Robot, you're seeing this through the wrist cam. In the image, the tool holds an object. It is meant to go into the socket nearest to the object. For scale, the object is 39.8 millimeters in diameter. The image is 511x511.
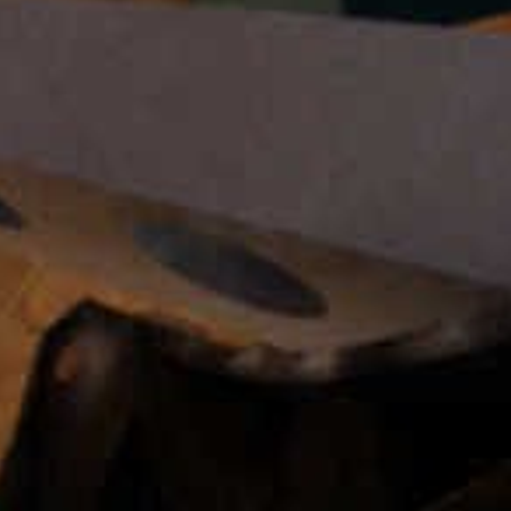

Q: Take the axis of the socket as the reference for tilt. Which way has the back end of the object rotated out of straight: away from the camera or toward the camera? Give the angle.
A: Away from the camera, 4°

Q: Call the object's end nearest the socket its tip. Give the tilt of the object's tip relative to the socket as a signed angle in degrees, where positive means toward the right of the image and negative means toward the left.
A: +8°
